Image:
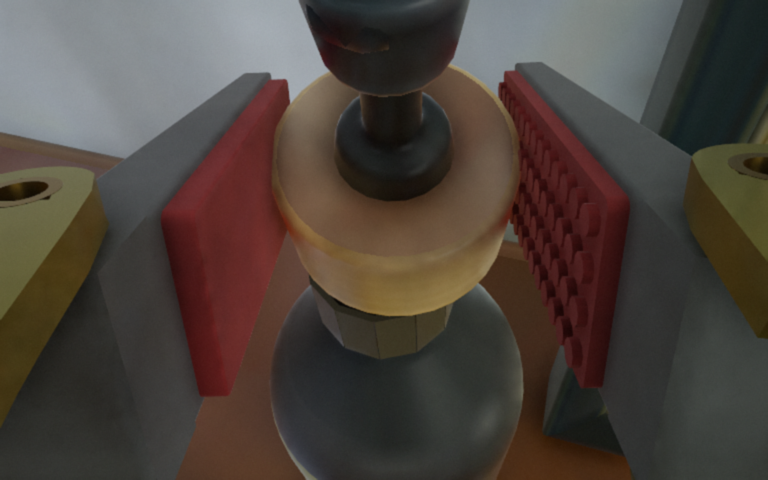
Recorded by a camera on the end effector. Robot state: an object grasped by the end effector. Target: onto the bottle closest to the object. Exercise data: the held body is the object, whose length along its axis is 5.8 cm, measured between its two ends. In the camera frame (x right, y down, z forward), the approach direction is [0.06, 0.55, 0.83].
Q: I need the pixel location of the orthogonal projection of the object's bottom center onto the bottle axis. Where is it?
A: (374,197)
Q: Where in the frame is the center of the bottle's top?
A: (380,252)
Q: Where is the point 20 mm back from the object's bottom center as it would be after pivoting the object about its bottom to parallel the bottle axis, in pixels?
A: (392,141)
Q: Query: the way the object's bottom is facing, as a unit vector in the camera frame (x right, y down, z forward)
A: [0.05, 0.43, 0.90]
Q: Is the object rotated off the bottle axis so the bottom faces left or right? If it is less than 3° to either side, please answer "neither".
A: neither
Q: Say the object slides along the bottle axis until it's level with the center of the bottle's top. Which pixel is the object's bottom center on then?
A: (401,272)
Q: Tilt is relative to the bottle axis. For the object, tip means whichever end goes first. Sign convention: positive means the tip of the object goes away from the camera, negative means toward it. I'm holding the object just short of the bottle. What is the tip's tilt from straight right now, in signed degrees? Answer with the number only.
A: 8
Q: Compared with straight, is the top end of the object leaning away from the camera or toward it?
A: Toward
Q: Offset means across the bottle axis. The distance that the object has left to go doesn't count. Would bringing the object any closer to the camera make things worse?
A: Yes
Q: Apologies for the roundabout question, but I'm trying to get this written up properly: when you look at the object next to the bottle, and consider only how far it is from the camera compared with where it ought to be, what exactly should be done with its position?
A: Move it farther from the camera
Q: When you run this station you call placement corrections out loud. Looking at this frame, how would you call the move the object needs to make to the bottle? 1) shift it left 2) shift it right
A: 1
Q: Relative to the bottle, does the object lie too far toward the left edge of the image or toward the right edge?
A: It lies too far toward the right edge.
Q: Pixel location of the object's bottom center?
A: (397,218)
